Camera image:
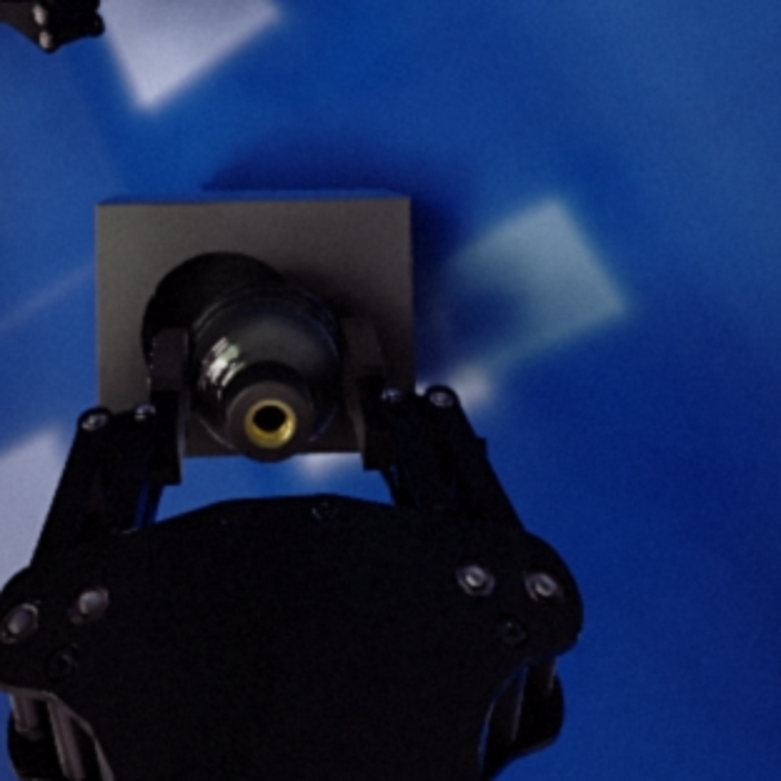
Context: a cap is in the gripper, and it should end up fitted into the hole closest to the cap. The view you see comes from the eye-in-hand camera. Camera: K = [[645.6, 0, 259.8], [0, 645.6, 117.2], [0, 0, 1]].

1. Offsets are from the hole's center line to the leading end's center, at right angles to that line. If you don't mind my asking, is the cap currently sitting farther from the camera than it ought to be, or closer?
farther

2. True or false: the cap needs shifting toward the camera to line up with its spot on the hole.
True

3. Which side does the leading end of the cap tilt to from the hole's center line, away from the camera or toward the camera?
Toward

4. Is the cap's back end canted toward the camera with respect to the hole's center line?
No

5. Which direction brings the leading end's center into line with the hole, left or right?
Left

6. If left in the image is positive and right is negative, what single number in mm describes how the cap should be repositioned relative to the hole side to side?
+11.1 mm

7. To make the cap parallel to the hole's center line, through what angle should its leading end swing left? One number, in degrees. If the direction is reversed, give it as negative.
-1
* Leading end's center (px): (264, 354)
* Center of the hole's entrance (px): (223, 333)
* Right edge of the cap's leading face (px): (341, 354)
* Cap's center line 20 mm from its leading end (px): (267, 395)
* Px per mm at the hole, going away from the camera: 3.7
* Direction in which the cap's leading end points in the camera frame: [-0.04, -0.12, 0.99]
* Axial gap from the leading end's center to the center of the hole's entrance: 4.2 mm
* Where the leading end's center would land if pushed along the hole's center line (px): (263, 349)
